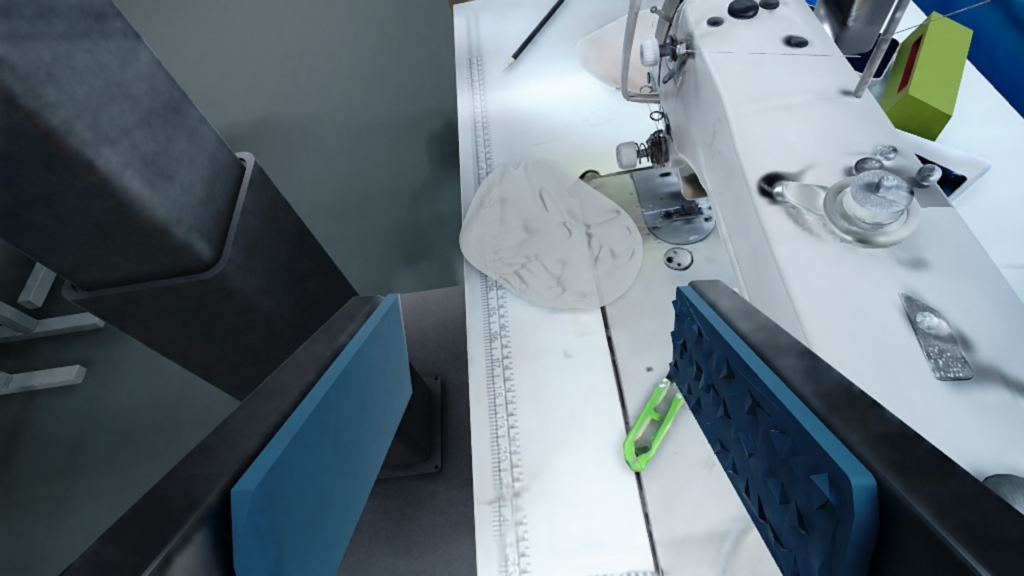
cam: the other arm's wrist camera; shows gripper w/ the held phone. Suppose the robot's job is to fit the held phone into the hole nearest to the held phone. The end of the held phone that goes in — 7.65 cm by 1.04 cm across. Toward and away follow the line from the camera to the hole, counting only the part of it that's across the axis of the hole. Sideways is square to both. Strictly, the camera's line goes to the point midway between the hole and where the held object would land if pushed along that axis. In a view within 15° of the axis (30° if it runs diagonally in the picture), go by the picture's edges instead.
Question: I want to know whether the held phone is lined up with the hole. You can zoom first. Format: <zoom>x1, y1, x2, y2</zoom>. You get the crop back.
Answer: <zoom>830, 0, 950, 120</zoom>
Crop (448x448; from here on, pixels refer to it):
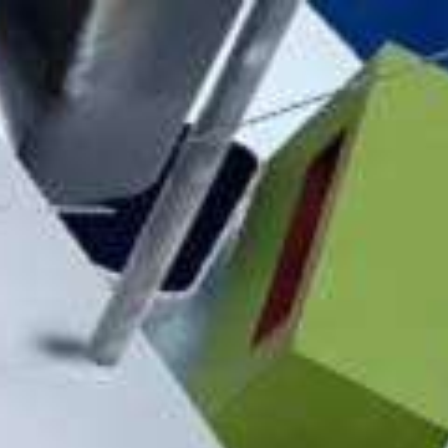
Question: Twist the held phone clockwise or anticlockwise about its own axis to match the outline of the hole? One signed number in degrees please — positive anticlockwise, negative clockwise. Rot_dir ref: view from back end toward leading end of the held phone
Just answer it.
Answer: -0.4
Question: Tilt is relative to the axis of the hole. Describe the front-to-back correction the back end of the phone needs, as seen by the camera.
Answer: Leaning toward the camera
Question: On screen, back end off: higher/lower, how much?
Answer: Lower, 4.5°
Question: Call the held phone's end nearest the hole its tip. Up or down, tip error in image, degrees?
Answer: Up 4.5°
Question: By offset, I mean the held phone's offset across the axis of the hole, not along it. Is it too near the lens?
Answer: No
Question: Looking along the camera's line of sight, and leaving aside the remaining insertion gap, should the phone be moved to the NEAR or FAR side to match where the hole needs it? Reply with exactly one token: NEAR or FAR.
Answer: NEAR
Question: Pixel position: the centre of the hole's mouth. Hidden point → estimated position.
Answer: (299, 235)
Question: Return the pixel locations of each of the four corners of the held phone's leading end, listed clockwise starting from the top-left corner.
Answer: (271, 161), (194, 298), (171, 328), (247, 193)
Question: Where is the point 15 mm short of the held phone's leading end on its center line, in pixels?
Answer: (166, 221)
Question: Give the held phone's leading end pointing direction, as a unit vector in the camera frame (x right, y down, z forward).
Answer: [0.81, 0.52, -0.27]
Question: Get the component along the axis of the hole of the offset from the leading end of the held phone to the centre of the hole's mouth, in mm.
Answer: 4
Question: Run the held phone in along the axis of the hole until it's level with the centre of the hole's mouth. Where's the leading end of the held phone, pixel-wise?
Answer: (237, 251)
